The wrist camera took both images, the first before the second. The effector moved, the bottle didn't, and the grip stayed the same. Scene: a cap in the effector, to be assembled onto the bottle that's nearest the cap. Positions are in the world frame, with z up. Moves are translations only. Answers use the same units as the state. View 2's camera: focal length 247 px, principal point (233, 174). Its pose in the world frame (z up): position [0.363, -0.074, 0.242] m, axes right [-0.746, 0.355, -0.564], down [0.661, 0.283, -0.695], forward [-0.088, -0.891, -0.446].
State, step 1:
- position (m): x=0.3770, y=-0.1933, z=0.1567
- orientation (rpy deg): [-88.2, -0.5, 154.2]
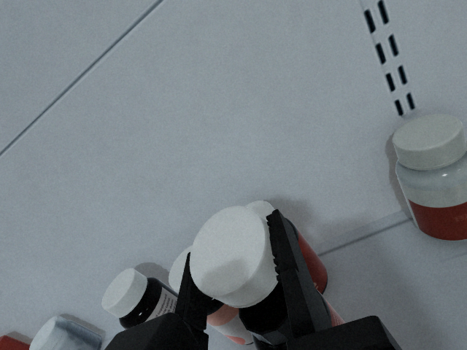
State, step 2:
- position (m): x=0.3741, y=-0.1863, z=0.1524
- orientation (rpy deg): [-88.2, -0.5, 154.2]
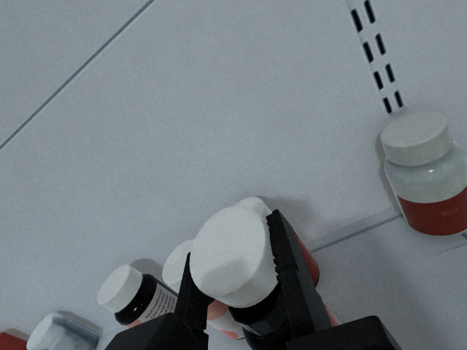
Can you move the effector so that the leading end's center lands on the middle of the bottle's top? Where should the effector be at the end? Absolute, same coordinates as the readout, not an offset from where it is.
x=0.3865, y=-0.2005, z=0.1140
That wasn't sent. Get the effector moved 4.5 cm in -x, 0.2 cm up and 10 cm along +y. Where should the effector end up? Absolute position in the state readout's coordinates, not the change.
x=0.3291, y=-0.0863, z=0.1544
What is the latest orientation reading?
[-88.2, -0.5, 154.2]
